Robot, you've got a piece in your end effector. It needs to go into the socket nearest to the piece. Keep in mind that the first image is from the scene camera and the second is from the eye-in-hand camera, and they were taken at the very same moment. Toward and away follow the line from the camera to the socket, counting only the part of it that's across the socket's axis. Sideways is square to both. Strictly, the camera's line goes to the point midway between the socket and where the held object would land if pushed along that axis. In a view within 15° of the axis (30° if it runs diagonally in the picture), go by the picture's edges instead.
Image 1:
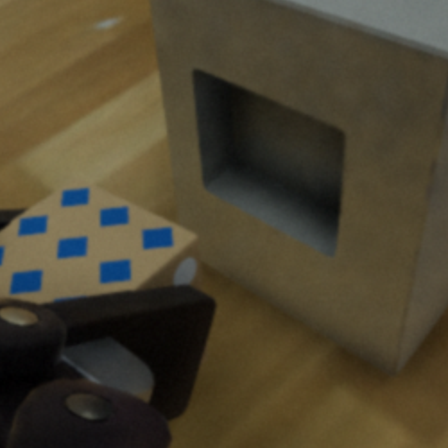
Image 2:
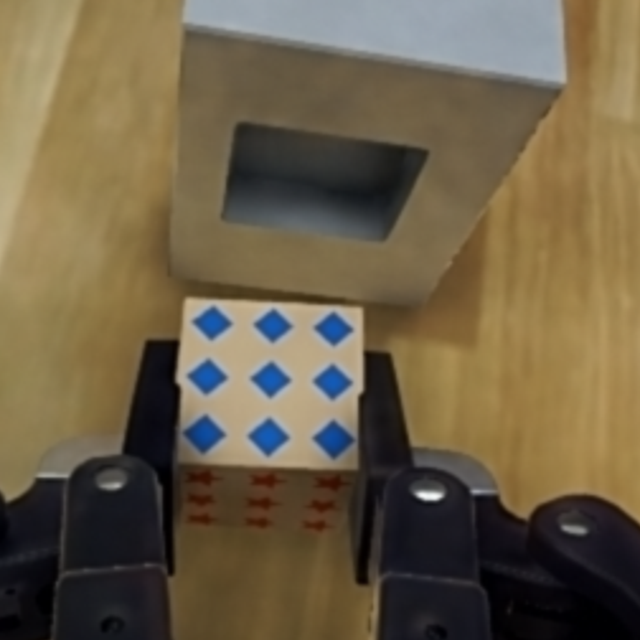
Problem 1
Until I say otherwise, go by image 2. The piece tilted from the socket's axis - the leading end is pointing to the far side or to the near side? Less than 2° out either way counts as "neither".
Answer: far side

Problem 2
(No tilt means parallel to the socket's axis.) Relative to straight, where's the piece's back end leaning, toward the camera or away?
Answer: It's leaning toward the camera.

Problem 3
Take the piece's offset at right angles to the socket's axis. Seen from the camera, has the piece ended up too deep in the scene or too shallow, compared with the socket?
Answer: Too deep

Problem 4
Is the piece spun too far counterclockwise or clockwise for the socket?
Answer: Counterclockwise

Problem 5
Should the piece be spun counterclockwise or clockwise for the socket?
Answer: Clockwise

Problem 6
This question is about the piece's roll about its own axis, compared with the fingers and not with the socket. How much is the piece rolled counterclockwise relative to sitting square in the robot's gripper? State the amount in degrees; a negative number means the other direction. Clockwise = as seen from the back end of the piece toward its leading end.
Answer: -0.6
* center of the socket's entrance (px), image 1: (264, 164)
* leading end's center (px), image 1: (146, 264)
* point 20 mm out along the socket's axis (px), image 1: (198, 225)
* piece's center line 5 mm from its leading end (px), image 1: (127, 279)
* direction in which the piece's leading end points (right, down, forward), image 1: [0.70, -0.47, 0.54]
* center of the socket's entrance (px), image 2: (318, 188)
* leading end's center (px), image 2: (271, 341)
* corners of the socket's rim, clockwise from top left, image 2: (235, 120), (432, 149), (386, 243), (220, 222)
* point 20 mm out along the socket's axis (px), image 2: (312, 284)
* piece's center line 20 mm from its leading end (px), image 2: (264, 443)
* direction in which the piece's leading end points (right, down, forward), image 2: [0.04, -0.89, 0.46]
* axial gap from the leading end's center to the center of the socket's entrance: 28.9 mm
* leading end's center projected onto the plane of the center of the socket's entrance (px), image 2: (281, 203)
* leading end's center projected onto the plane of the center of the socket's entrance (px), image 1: (241, 177)
